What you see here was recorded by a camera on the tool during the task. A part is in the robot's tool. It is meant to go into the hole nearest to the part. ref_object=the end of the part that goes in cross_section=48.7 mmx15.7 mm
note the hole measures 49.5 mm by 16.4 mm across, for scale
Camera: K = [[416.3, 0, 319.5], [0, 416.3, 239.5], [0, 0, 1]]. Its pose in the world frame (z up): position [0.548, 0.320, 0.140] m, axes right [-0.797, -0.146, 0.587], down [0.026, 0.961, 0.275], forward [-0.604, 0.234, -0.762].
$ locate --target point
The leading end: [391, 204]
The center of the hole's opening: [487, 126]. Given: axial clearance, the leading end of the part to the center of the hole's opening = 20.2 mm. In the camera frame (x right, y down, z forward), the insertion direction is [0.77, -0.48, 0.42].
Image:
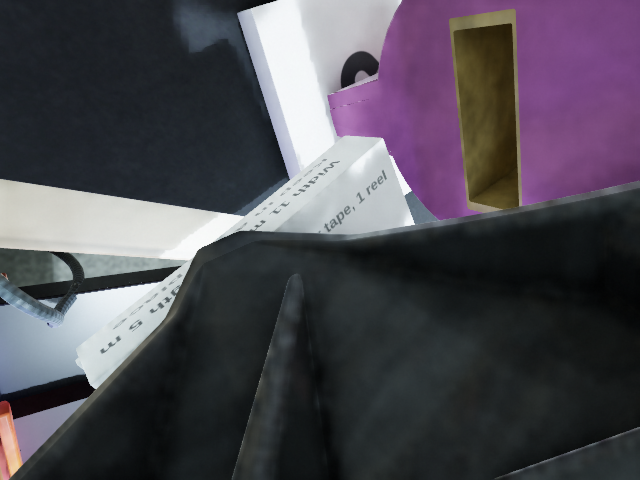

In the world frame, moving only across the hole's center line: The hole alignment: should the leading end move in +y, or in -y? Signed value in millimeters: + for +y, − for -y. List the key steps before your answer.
Move down in the image ≈ -4.1 mm, along [-0.40, 0.73, 0.55]
Move away from the camera ≈ -27.6 mm, along [-0.26, 0.48, -0.84]
y: -4.1 × 0.73 + -27.6 × 0.48 = -16.2 mm
Answer: -16.2
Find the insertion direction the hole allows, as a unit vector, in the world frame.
[-0.88, -0.48, 0.00]
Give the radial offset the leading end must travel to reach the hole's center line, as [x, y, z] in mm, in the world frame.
[8.9, -16.3, 20.9]
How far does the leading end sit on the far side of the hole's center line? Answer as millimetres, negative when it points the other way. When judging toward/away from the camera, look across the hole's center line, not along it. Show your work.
Leading end at [391, 204], hole at [487, 126]
Gap along the axis ≈ 20.2 mm
Pushed straight in, it lands at [434, 176]
Its miss has a component of 71.7 px away from the camera
Scale that way ≈ 2.59 px/mm
Offset = 71.7 / 2.59 = 27.7 mm
Answer: 27.7
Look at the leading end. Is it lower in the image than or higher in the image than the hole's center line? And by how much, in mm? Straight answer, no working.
lower, 4.1 mm
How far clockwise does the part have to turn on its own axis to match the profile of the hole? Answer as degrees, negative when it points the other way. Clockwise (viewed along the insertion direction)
1
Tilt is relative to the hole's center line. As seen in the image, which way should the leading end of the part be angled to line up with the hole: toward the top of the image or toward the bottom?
bottom
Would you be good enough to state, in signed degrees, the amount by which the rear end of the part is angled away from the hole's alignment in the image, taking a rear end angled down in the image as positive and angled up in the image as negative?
+10°
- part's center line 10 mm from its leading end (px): [370, 224]
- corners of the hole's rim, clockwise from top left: [452, 30], [513, 22], [519, 213], [469, 201]
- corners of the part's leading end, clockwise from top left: [345, 134], [385, 135], [431, 267], [395, 255]
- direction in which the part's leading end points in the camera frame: [0.68, -0.63, 0.38]
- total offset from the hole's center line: 27.9 mm
